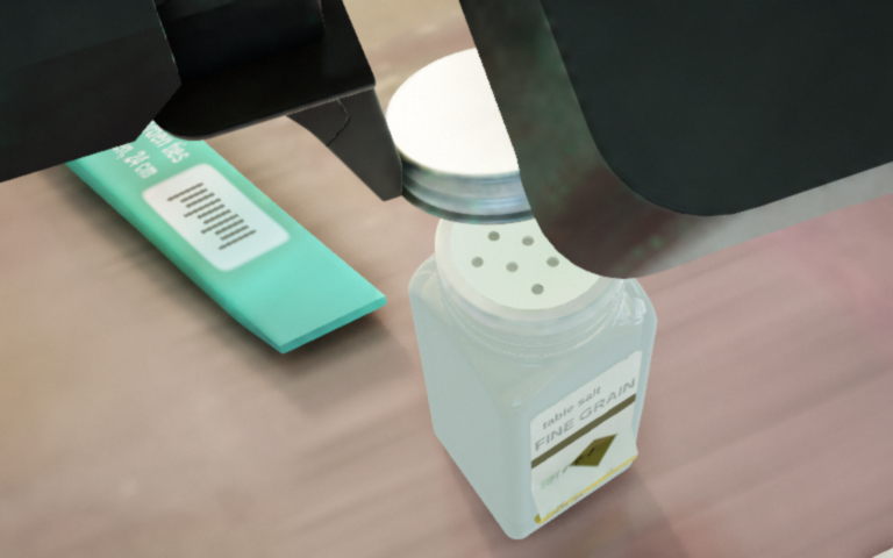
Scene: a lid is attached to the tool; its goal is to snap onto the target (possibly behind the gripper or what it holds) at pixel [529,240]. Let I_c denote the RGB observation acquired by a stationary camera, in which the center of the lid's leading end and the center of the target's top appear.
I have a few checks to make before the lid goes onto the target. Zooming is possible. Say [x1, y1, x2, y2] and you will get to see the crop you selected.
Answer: [250, 0, 760, 510]
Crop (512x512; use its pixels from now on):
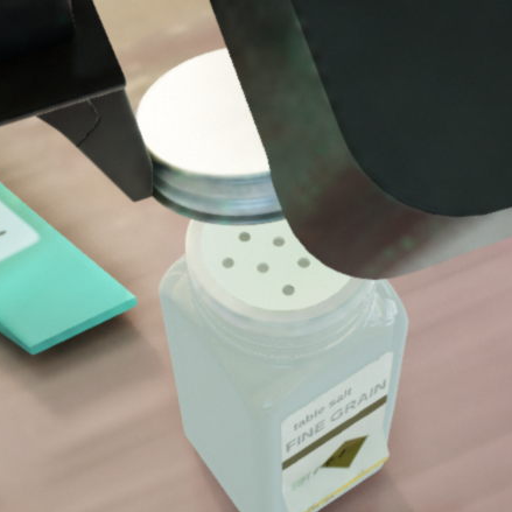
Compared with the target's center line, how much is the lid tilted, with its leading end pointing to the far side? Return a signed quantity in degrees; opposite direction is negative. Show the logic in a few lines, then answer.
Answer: Leading end at (252, 150)
10 mm back along its center line: (247, 107)
If it were straight, that would be at (251, 116)
The difference has a component of 10.3 px to the far side
At about 4.16 px/mm, that's 10.3 / 4.16 = 2.5 mm
Its top leans asin(2.5 / 10) = 14° that way, so its leading end points to the near side
Answer: -14
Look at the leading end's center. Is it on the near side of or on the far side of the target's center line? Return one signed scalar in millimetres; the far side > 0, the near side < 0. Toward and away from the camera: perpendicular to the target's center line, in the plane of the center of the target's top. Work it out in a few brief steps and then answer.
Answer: Leading end at (252, 150), target at (280, 241)
Gap along the axis ≈ 21.6 mm
Pushed straight on, it lands at (255, 215)
Its miss has a component of 27.4 px to the far side
Scale that way ≈ 4.02 px/mm
Offset = 27.4 / 4.02 = 6.8 mm
Answer: 6.8
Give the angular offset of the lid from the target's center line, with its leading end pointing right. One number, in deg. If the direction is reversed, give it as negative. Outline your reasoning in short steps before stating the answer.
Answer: Leading end at (252, 150)
10 mm back along its center line: (247, 107)
If it were straight, that would be at (251, 116)
The difference has a component of 3.6 px left
At about 5.38 px/mm, that's 3.6 / 5.38 = 0.7 mm
Its top leans asin(0.7 / 10) = 4° that way, so its leading end points right
Answer: 4
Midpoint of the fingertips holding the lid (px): (258, 136)
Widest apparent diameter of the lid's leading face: 233 px
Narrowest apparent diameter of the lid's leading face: 142 px
